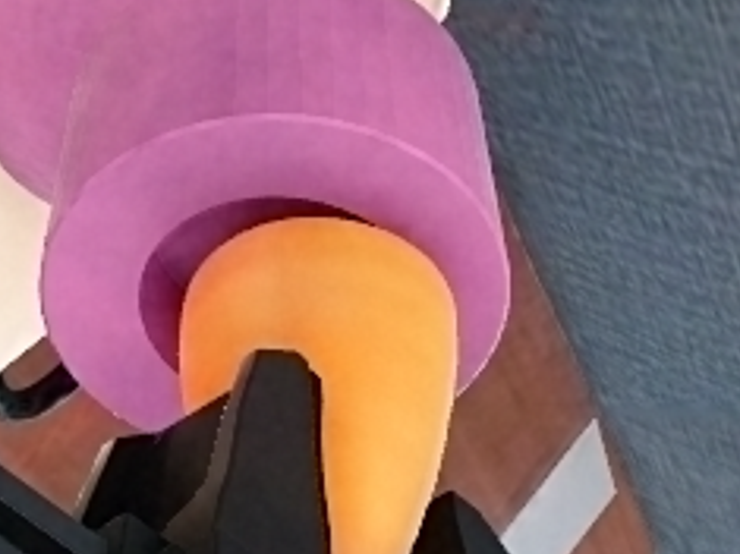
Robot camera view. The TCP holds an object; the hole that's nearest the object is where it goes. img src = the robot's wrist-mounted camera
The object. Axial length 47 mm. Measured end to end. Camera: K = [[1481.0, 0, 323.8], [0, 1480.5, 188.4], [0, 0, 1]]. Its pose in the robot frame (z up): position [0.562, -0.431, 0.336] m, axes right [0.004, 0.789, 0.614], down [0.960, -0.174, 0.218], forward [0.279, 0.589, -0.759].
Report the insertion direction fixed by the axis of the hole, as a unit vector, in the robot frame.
[-0.38, 0.55, -0.74]
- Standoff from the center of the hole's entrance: 3.5 mm
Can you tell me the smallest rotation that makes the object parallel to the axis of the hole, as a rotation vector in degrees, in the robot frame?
[-1, 2, 2]
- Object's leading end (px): [316, 324]
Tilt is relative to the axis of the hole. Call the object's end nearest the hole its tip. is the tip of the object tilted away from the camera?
yes
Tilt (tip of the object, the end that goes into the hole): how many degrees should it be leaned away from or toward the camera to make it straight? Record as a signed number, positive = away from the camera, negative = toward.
-3°
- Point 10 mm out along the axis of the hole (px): [275, 360]
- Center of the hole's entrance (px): [275, 306]
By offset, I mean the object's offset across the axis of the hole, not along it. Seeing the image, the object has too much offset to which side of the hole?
The right
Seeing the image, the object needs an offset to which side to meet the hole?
The left
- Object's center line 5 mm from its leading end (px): [316, 349]
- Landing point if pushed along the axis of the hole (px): [316, 305]
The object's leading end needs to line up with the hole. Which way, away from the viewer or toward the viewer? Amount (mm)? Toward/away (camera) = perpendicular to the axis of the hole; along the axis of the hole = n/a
Away, 0.1 mm
